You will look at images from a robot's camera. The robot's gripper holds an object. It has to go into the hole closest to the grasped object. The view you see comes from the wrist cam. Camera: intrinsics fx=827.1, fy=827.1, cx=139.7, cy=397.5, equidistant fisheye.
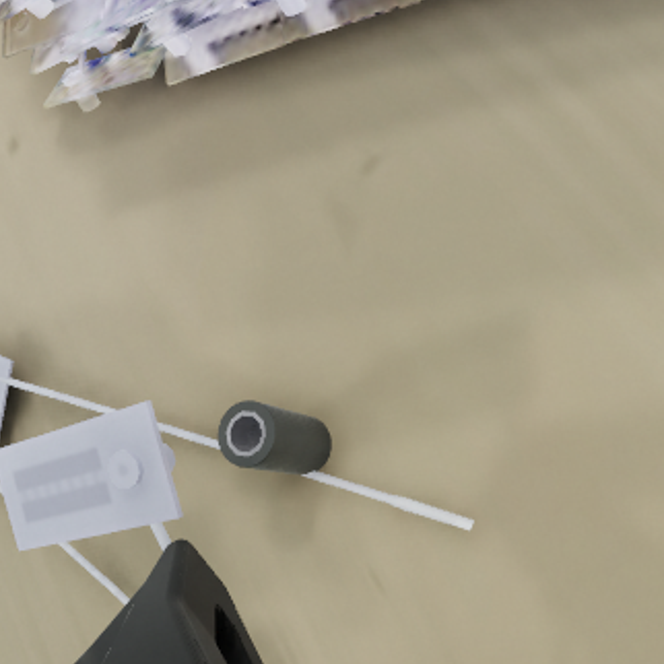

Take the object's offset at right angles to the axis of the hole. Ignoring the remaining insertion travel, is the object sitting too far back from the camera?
No.
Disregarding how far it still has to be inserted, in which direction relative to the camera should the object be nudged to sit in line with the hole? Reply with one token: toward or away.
away
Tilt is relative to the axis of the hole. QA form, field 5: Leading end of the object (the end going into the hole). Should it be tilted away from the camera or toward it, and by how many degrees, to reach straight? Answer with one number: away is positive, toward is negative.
-5.1°
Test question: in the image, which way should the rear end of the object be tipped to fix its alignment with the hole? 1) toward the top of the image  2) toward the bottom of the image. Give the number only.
1
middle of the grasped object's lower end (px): (161, 459)
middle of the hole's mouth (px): (245, 433)
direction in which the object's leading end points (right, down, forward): [0.56, -0.10, 0.82]
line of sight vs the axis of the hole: 31.1 degrees
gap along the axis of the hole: 0.0298 m
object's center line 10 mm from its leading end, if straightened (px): (126, 454)
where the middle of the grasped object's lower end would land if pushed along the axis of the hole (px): (244, 470)
